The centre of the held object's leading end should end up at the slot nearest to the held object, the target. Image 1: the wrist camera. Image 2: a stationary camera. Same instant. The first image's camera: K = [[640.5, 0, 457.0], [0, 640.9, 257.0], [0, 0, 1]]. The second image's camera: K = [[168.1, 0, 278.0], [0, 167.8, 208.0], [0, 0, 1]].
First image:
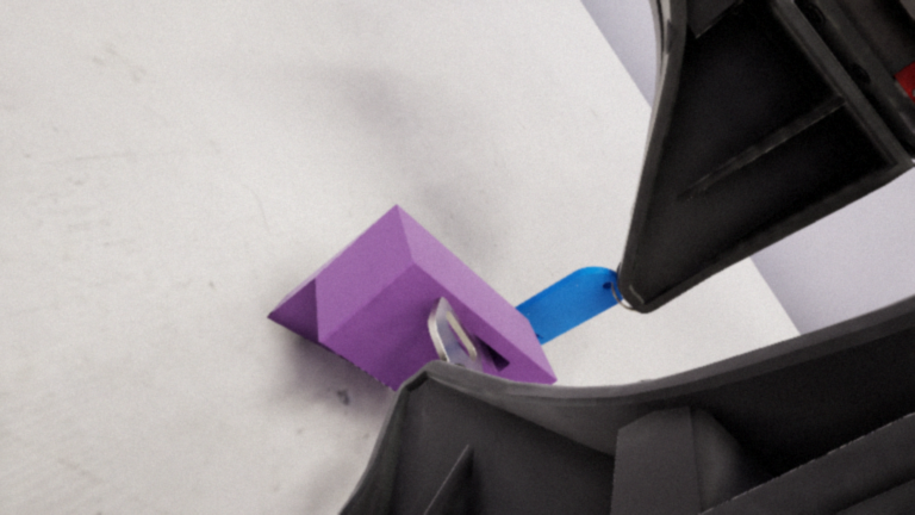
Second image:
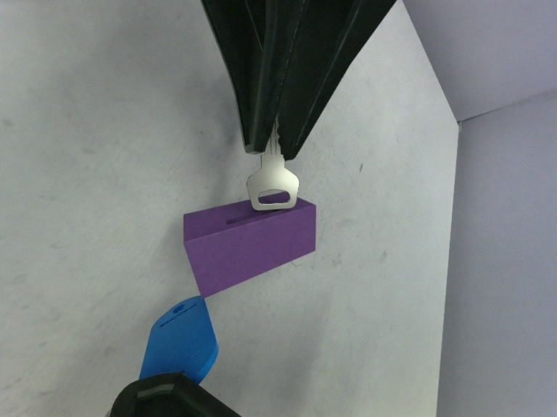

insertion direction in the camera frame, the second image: [0.07, 0.92, 0.37]
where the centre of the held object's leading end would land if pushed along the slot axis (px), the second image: (274, 211)
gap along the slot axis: 1.3 mm
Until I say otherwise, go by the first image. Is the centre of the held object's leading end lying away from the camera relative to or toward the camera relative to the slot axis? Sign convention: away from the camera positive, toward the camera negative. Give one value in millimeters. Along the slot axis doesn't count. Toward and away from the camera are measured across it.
-9.0
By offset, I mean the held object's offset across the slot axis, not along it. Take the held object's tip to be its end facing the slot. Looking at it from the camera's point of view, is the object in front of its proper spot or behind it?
front
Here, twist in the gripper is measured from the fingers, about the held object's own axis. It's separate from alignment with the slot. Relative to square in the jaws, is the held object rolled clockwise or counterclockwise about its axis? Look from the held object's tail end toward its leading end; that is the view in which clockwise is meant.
clockwise
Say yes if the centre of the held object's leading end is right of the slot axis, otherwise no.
no
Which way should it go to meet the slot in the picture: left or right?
Right
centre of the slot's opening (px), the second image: (255, 214)
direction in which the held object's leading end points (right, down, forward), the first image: [0.02, -0.56, 0.83]
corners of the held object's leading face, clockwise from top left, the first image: (435, 295), (442, 293), (480, 349), (474, 351)
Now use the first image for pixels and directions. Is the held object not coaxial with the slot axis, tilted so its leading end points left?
no
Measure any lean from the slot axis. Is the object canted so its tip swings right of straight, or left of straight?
Right
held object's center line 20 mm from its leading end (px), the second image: (273, 166)
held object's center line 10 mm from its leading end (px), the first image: (458, 350)
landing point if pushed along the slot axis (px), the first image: (457, 320)
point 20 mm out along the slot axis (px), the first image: (491, 397)
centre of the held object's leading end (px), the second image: (274, 209)
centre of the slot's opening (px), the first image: (472, 342)
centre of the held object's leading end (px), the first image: (458, 323)
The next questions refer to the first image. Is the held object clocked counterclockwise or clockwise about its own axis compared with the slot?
clockwise
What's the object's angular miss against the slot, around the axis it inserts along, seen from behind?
12 degrees clockwise
